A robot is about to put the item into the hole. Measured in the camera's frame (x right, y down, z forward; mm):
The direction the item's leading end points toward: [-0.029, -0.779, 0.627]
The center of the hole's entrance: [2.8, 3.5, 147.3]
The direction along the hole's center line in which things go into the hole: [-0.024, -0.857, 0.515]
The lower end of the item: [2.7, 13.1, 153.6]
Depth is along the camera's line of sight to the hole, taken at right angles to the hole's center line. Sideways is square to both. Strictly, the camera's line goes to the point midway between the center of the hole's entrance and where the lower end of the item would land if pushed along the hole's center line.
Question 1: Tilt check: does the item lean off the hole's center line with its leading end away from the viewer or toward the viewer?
Away

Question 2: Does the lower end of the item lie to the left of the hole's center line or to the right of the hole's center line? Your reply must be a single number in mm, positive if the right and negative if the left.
-1

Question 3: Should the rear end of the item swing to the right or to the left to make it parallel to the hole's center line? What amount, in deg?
Left, 1°

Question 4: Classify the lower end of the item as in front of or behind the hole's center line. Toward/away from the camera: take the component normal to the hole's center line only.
Behind
